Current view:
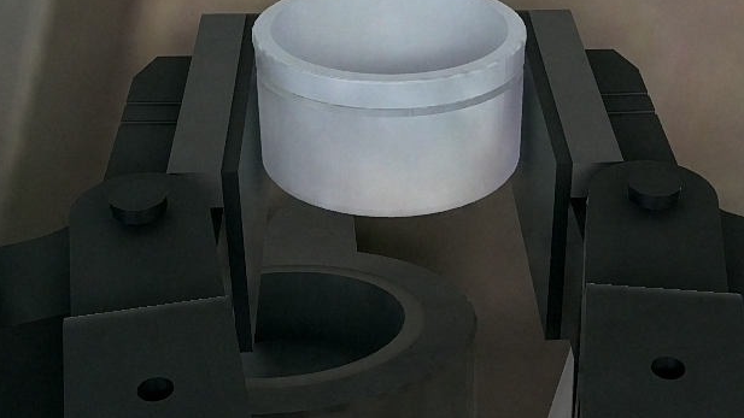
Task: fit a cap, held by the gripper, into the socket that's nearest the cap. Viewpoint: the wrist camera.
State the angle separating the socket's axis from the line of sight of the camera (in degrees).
66°
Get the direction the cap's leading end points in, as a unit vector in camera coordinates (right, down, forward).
[-0.03, 0.89, 0.46]
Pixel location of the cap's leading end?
[391, 157]
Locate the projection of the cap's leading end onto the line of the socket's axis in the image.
[269, 153]
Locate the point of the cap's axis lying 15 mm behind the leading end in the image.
[390, 40]
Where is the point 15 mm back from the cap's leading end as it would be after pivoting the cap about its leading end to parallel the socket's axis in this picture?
[388, 33]
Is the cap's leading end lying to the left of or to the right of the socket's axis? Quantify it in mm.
right, 14 mm
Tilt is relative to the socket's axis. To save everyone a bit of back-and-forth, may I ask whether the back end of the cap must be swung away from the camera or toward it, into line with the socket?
Away
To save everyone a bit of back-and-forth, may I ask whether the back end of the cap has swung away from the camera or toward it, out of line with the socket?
Toward
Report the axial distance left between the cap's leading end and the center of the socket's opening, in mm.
22 mm
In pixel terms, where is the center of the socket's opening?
[277, 320]
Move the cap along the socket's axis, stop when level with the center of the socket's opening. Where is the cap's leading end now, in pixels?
[395, 325]
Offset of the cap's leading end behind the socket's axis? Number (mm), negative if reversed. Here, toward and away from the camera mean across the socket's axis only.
-3
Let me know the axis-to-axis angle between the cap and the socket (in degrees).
10°
